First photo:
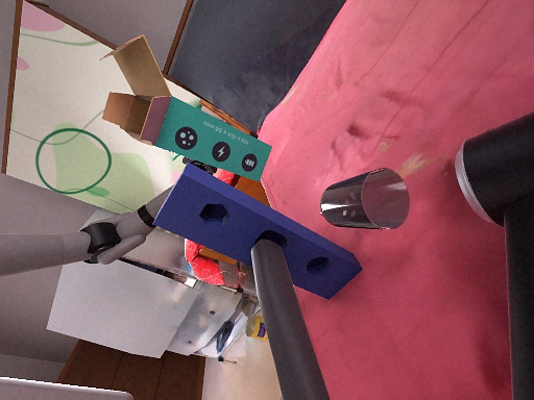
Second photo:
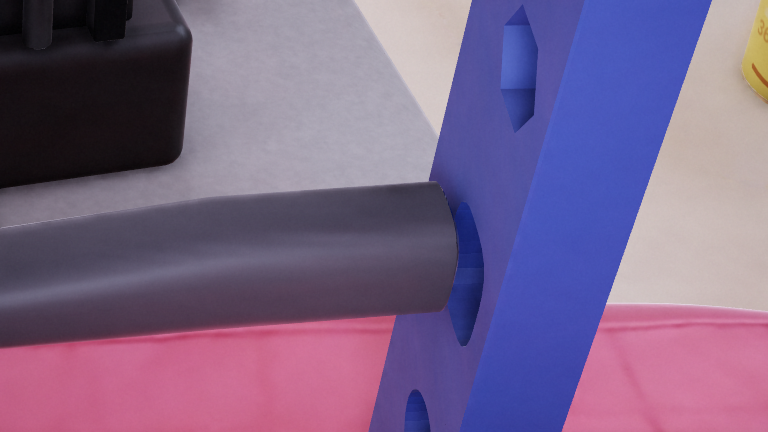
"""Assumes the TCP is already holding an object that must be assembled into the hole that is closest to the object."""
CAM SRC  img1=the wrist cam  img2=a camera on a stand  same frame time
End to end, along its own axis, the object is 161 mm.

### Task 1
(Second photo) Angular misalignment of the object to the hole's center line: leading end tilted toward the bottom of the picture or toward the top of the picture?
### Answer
up
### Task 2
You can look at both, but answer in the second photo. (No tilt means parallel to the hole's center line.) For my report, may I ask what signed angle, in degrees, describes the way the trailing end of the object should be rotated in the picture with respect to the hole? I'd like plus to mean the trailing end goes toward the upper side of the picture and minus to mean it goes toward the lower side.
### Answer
+2.0°
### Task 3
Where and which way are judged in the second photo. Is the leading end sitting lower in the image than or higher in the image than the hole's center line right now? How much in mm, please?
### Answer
5.6 mm higher
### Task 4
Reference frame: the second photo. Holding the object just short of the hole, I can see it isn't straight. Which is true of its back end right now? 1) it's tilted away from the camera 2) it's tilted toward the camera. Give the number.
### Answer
2
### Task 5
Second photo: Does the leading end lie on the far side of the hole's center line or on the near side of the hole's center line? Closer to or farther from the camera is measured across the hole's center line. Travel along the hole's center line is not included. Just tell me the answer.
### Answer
far side
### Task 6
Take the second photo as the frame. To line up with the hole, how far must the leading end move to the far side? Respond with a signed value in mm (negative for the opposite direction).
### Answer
-3.1
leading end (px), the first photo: [266, 250]
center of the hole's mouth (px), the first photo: [271, 243]
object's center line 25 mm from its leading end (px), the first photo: [271, 271]
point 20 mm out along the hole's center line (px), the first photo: [275, 260]
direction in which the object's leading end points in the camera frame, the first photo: [-0.14, -0.44, 0.89]
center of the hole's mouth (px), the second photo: [463, 274]
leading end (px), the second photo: [440, 246]
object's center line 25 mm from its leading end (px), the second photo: [317, 255]
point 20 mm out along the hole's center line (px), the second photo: [363, 277]
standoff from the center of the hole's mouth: 3.6 mm
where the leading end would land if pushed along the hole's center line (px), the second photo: [458, 246]
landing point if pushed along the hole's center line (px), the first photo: [266, 247]
